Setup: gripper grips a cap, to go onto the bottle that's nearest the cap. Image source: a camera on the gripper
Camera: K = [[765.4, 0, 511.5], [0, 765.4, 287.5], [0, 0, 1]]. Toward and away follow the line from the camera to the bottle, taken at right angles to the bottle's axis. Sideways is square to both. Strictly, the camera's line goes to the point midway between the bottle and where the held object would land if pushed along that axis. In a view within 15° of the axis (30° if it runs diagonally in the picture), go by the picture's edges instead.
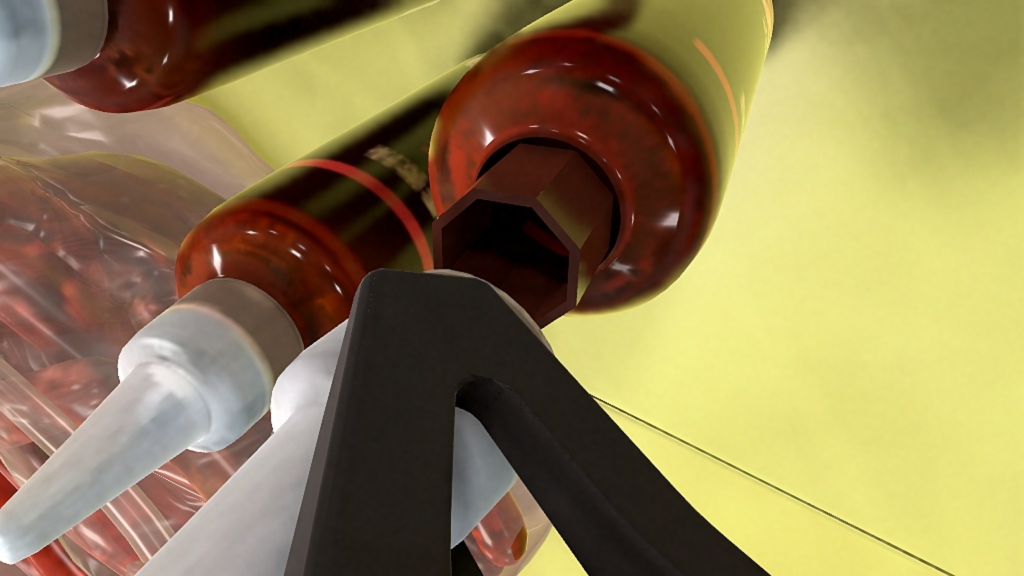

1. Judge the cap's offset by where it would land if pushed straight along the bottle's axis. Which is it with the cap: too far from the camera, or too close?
Too far from the camera, 7.1 mm.
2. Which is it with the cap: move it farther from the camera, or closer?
Move it closer to the camera, 7.1 mm.
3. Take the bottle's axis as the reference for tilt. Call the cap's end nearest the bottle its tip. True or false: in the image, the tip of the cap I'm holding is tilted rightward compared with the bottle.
True
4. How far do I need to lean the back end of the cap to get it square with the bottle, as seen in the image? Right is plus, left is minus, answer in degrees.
10°
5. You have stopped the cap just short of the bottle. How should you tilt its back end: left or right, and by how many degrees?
Right, 10°
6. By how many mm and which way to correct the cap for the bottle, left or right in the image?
4.5 mm left
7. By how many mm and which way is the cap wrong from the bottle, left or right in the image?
4.5 mm right
